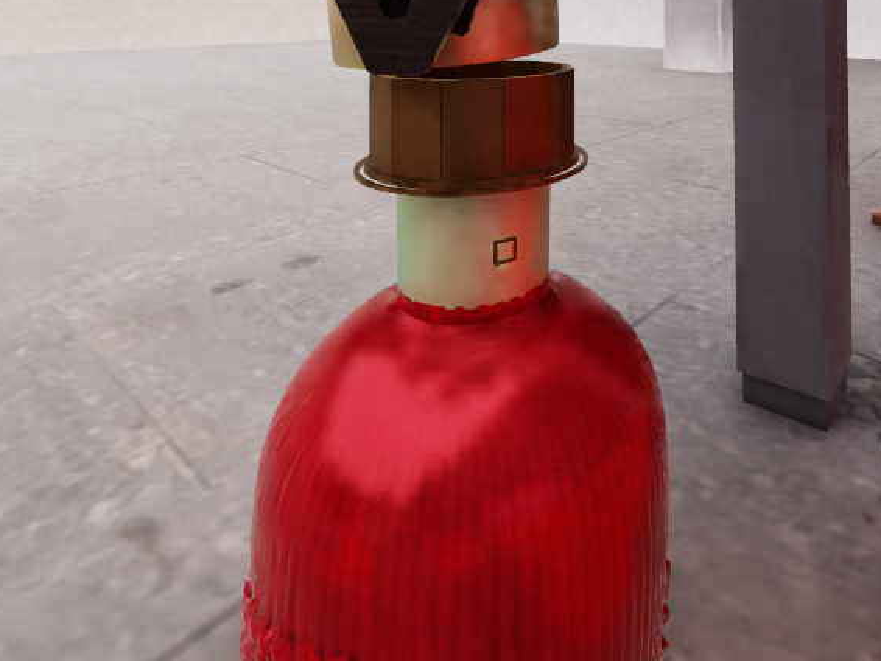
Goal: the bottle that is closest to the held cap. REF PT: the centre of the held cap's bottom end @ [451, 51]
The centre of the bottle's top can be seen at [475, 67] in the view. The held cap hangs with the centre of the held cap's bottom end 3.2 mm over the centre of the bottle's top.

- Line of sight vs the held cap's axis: 83°
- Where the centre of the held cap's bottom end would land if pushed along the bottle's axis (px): [451, 66]
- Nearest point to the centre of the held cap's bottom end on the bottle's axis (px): [475, 52]
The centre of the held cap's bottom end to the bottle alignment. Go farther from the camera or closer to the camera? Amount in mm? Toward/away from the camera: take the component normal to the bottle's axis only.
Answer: Can't tell exactly from this view: somewhere between 8.0 mm closer and 6.0 mm farther. I'd look again from closer, or from another side.
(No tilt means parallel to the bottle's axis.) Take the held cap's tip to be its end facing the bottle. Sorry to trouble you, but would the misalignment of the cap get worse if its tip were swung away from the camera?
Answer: Yes
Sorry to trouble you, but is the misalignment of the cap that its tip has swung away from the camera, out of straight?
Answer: Yes
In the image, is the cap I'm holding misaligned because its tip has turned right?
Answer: Yes
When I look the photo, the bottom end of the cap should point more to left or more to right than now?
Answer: left
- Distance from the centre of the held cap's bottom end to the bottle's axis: 7.3 mm
